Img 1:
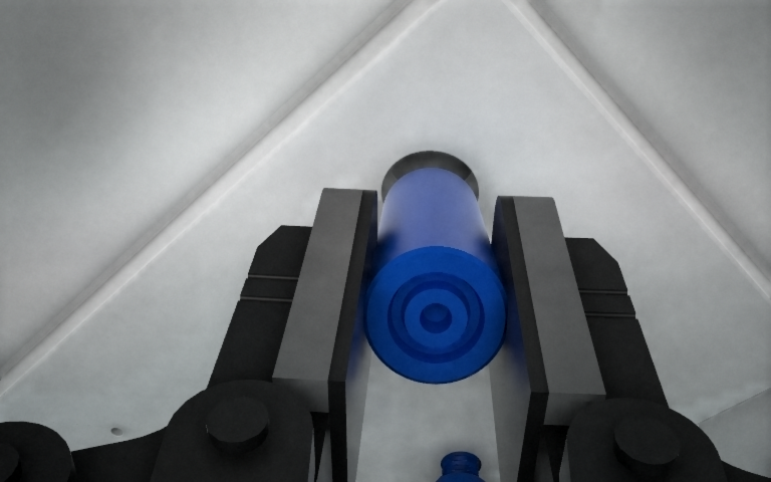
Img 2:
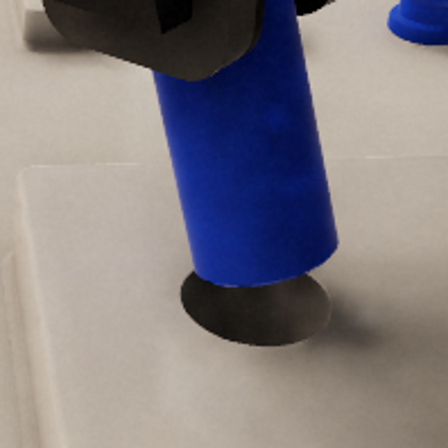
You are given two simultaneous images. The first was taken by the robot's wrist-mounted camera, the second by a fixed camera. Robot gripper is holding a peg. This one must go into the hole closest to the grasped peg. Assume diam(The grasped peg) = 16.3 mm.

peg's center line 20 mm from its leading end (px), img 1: [432, 247]
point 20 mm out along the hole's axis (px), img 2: [276, 142]
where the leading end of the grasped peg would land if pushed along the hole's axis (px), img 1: [431, 196]
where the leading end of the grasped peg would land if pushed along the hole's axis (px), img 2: [261, 299]
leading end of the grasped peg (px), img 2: [266, 256]
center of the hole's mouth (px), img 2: [256, 298]
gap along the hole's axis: 6 mm
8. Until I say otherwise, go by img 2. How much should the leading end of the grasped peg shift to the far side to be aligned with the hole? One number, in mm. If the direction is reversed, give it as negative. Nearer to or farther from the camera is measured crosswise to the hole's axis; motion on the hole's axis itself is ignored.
0
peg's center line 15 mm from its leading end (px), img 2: [241, 129]
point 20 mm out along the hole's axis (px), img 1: [427, 263]
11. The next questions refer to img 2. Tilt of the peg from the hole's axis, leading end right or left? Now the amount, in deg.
18 degrees right
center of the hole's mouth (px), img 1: [429, 194]
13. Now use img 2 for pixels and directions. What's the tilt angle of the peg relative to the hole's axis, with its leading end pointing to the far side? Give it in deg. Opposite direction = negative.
-10
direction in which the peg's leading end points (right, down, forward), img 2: [0.19, 0.96, 0.22]
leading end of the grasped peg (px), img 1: [430, 214]
